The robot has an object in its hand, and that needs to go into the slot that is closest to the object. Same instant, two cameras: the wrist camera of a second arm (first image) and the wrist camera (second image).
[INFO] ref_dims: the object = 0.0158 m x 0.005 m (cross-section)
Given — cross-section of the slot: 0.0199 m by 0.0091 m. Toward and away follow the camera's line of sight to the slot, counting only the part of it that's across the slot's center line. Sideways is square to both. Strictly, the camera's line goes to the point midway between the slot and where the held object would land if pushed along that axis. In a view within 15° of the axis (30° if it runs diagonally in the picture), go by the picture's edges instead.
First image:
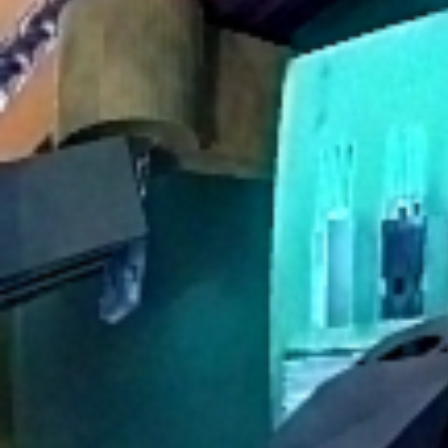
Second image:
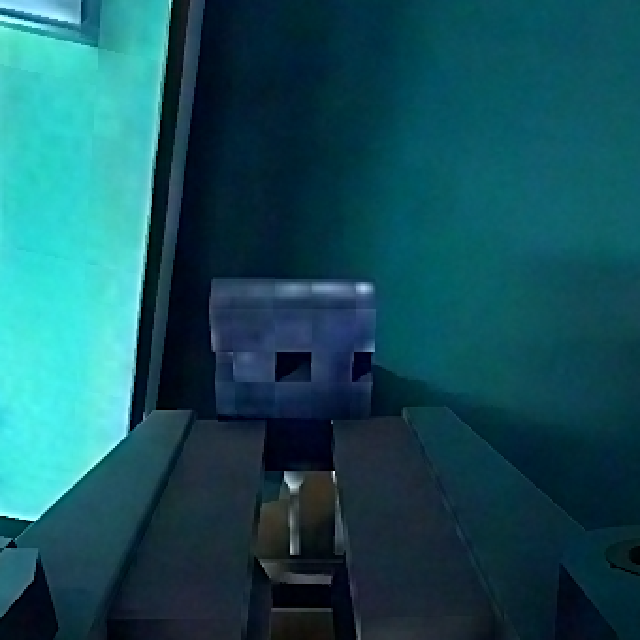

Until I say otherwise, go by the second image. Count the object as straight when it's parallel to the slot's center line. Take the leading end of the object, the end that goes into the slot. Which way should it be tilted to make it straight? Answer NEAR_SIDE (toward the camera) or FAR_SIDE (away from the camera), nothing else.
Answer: NEAR_SIDE
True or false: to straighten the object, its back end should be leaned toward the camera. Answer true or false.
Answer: false
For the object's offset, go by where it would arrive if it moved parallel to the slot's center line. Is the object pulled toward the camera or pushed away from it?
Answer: pushed
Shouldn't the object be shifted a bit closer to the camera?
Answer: Yes
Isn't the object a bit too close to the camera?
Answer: No
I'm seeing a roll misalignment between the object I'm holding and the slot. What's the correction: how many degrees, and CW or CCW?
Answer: 2.5° CW
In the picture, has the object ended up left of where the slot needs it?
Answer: Yes
